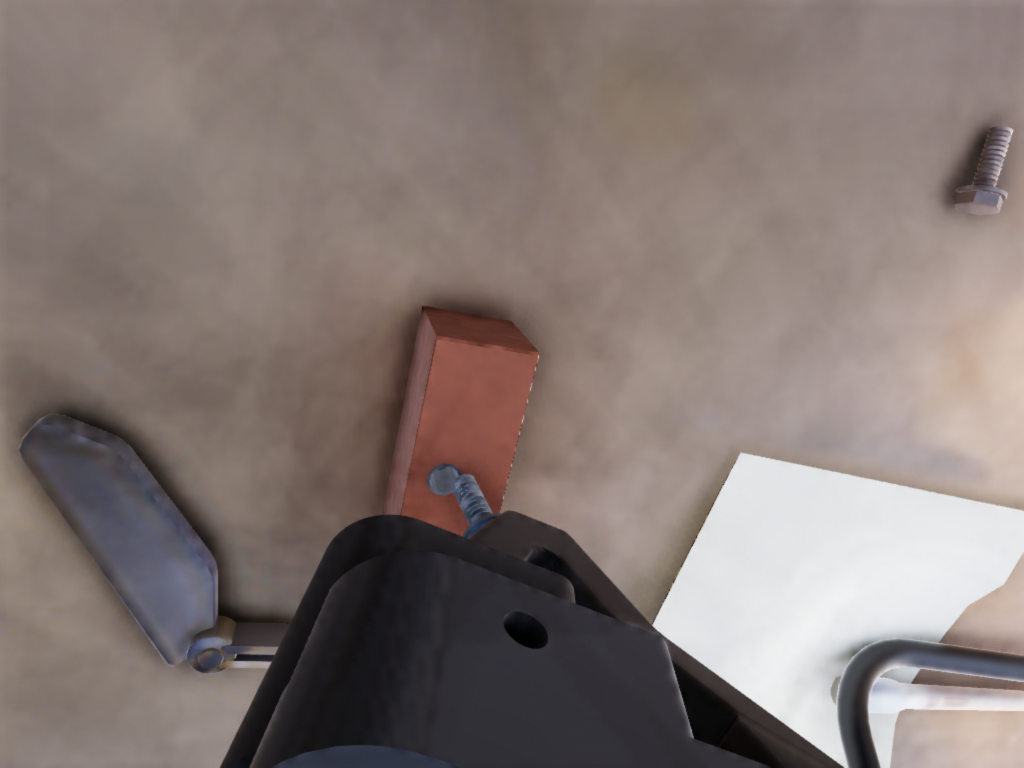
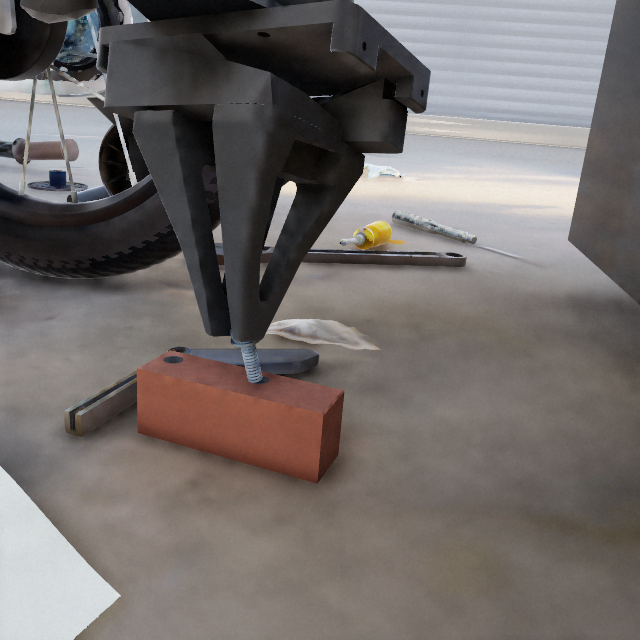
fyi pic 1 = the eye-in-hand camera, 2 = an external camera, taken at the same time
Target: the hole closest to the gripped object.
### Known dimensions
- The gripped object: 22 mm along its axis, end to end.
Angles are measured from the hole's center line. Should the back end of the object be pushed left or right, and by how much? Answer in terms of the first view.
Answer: Left, 5°

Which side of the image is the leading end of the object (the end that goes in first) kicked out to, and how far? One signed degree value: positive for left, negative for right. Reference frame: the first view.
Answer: 5°

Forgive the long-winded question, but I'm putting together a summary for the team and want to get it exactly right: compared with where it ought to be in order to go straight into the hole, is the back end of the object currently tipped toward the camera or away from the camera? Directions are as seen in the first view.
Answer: Away

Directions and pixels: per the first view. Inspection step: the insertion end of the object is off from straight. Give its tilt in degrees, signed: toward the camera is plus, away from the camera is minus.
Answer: 13°

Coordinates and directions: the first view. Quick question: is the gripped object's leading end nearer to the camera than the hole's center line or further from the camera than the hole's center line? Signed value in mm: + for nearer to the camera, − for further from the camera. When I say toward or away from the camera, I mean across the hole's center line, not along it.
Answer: -1.5

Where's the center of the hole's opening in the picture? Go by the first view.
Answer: (444, 479)

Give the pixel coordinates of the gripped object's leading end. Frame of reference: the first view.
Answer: (463, 484)

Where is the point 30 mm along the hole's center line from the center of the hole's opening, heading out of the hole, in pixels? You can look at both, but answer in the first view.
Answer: (466, 554)

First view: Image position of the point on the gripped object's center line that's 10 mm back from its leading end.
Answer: (477, 512)

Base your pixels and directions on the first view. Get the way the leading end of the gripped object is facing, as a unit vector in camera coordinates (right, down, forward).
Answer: [-0.36, -0.50, 0.79]

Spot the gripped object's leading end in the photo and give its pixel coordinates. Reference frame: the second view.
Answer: (255, 378)

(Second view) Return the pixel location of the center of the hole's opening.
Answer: (258, 379)

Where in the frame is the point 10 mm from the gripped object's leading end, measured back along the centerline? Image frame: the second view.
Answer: (250, 356)

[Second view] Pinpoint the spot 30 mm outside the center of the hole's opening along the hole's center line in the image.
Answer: (262, 306)

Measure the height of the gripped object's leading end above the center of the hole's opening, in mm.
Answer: 2.1

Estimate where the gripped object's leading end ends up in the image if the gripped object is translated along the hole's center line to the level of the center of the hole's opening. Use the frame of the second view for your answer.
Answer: (255, 383)

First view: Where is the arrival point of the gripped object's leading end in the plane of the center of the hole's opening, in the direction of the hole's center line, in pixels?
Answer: (462, 479)
